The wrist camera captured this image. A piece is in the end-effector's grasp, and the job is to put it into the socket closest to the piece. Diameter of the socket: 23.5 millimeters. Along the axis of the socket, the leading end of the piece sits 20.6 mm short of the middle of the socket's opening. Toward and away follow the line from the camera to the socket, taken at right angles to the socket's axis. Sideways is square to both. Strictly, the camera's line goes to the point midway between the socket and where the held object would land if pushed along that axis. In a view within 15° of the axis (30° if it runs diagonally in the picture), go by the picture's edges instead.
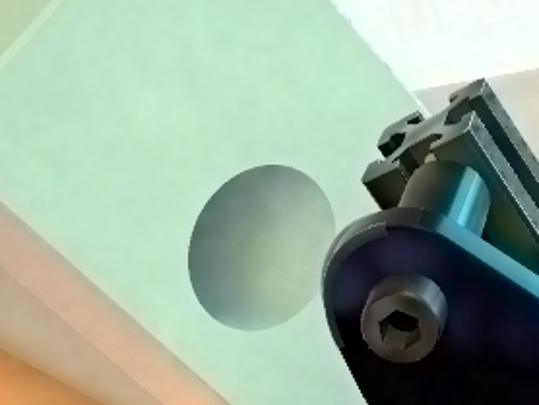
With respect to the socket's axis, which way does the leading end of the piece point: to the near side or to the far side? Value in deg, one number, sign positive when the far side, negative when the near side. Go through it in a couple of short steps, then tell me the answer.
Leading end at (359, 278)
10 mm back along its center line: (416, 284)
If it were straight, that would be at (404, 297)
The difference has a component of 7.2 px to the far side
At about 6.13 px/mm, that's 7.2 / 6.13 = 1.2 mm
Its tail end leans asin(1.2 / 10) = 7° that way, so its leading end points to the near side
Answer: -7

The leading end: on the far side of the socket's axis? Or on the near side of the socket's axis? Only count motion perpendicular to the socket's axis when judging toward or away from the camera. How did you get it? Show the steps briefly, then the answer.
Leading end at (359, 278), socket at (264, 248)
Gap along the axis ≈ 20.6 mm
Pushed straight in, it lands at (275, 243)
Its miss has a component of 8.6 px to the far side
Scale that way ≈ 5.99 px/mm
Offset = 8.6 / 5.99 = 1.4 mm
Answer: far side

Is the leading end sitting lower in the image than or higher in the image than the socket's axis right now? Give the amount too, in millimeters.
1.2 mm higher

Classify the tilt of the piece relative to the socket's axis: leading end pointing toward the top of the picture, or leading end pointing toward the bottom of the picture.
down
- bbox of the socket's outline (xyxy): [187, 165, 335, 330]
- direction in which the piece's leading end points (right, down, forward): [-0.79, -0.02, 0.61]
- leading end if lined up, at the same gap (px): (347, 284)
